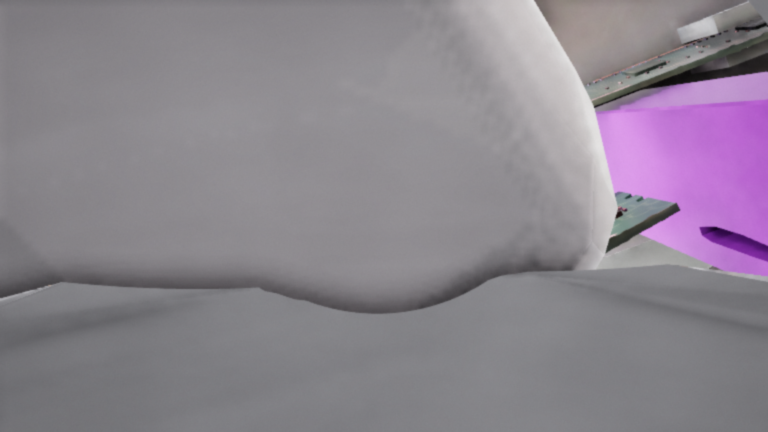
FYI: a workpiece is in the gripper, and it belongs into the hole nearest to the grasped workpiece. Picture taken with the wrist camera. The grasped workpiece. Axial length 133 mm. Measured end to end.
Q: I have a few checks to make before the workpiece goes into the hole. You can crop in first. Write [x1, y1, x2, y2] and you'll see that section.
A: [528, 40, 768, 280]
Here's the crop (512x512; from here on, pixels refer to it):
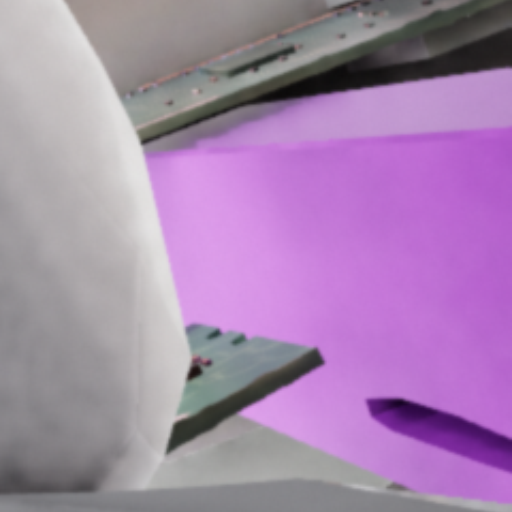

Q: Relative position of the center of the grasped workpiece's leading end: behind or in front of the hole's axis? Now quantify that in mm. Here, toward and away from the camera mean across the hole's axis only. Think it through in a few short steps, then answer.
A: Leading end at [252, 339], hole at [441, 430]
Gap along the axis ≈ 11.9 mm
Pushed straight in, it lands at [365, 297]
Its miss has a component of 13.9 px away from the viewer
Scale that way ≈ 4.01 px/mm
Offset = 13.9 / 4.01 = 3.5 mm
Answer: 3.5 mm behind

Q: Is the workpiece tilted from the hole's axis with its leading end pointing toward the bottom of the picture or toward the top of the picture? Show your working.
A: Leading end at [252, 339]
10 mm back along its center line: [164, 389]
If it were straight, that would be at [157, 375]
The difference has a component of 15.3 px toward the bottom of the picture
At about 10.0 px/mm, that's 15.3 / 10.0 = 1.5 mm
Its tail end leans asin(1.5 / 10) = 9° that way, so its leading end points toward the top of the picture
Answer: up

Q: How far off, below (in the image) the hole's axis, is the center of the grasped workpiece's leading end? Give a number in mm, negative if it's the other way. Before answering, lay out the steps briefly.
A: Leading end at [252, 339], hole at [441, 430]
Gap along the axis ≈ 11.9 mm
Pushed straight in, it lands at [365, 297]
Its miss has a component of 151.4 px toward the top of the picture
Scale that way ≈ 10.37 px/mm
Offset = 151.4 / 10.37 = 14.6 mm
Answer: -14.6

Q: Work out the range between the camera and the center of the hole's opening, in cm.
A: 15.8 cm

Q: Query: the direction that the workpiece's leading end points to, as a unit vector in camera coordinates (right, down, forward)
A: [0.87, -0.49, -0.03]
